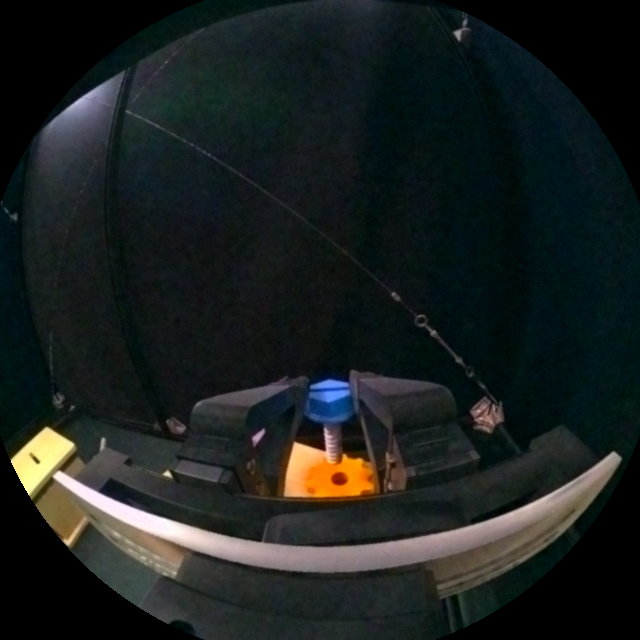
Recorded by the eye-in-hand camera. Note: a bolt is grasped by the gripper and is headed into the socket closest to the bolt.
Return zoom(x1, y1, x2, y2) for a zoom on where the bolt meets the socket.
zoom(280, 400, 380, 500)
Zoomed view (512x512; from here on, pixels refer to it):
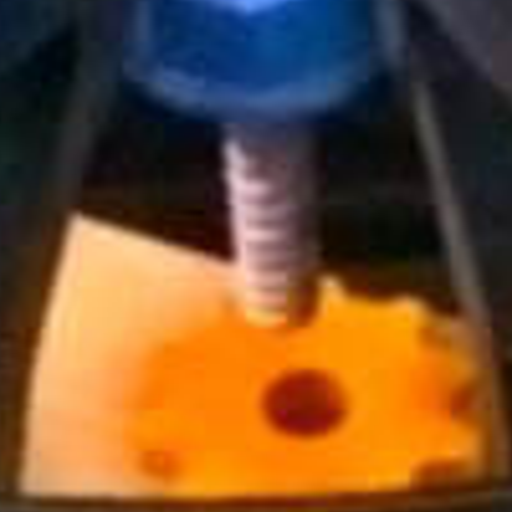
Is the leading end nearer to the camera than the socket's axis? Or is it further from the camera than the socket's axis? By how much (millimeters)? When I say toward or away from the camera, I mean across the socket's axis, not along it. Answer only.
Further, 0.2 mm
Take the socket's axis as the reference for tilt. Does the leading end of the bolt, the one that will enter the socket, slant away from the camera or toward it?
toward
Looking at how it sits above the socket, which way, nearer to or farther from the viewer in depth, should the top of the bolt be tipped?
Toward the viewer
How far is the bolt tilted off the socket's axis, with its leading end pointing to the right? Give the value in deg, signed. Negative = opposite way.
-1.5
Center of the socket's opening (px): (306, 402)
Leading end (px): (282, 305)
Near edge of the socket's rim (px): (310, 437)
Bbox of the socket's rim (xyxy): [261, 369, 350, 437]
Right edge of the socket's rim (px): (351, 396)
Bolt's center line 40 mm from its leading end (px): (265, 81)
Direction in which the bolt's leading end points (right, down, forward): [0.08, 0.98, 0.20]
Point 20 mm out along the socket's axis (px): (298, 326)
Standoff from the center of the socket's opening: 25.1 mm
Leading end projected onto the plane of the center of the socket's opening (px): (293, 402)
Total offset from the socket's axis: 1.9 mm
